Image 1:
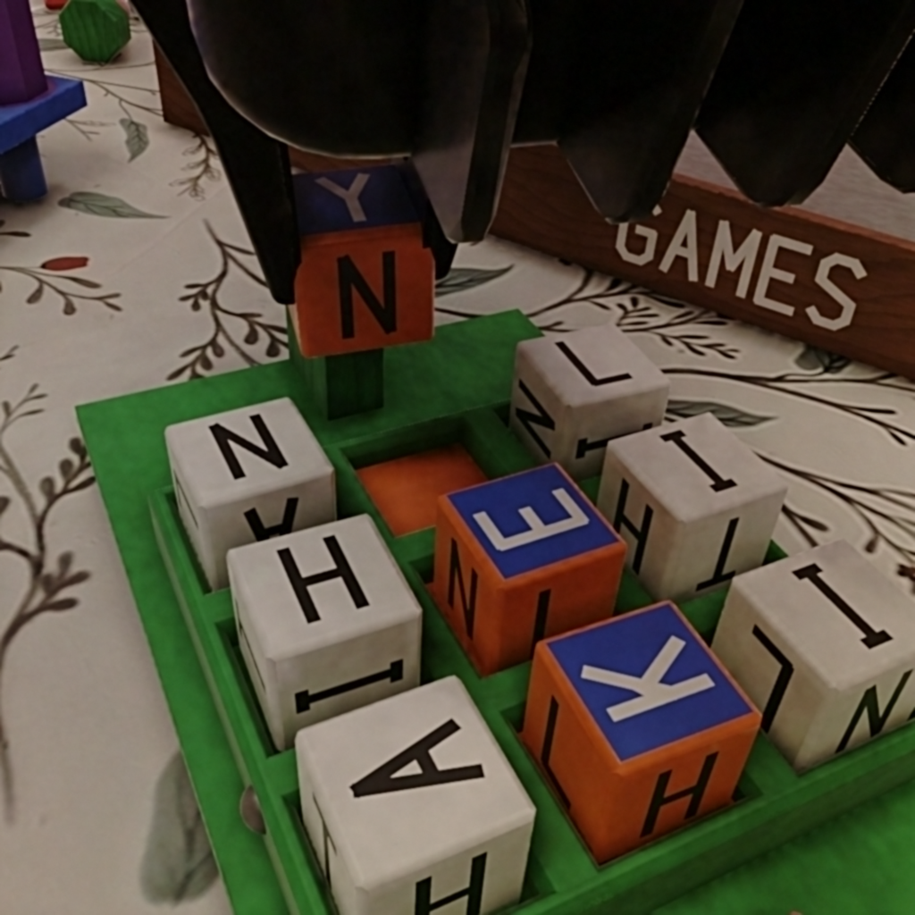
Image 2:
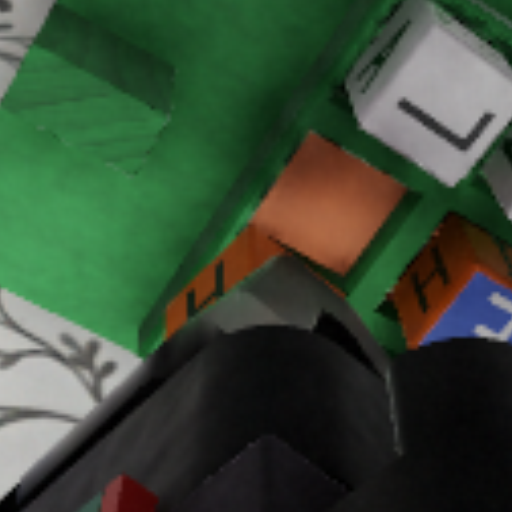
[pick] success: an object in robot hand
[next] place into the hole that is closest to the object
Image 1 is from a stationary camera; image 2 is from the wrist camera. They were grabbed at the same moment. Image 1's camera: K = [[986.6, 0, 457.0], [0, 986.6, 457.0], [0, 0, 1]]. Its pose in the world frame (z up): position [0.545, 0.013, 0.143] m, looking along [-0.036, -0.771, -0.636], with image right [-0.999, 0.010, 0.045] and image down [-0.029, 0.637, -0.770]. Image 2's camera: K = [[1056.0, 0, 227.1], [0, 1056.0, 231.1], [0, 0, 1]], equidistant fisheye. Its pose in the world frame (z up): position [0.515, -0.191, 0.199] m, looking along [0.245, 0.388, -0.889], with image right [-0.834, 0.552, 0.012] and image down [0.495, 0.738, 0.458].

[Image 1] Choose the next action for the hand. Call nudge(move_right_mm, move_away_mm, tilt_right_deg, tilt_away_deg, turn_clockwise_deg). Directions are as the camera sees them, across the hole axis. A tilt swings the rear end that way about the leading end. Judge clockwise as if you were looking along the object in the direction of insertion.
nudge(12.1, -6.8, 1, 3, -10)
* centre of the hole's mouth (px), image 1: (431, 471)
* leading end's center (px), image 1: (356, 315)
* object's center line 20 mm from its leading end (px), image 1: (350, 197)
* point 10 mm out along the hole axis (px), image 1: (433, 424)
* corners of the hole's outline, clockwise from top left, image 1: (340, 448), (463, 416), (526, 496), (394, 536)
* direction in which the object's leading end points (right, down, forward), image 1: [-0.03, 0.74, 0.67]
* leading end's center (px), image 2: (255, 300)
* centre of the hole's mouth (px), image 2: (330, 215)
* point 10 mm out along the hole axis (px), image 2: (336, 242)
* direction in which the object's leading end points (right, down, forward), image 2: [-0.02, -0.50, 0.86]
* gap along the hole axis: 25.8 mm
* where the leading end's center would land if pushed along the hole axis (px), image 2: (250, 223)
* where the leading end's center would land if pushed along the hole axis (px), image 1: (359, 445)
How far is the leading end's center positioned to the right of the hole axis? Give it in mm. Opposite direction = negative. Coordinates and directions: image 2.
-13.9
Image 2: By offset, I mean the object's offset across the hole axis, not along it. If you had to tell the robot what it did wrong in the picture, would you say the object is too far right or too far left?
I'd say it's too far left.
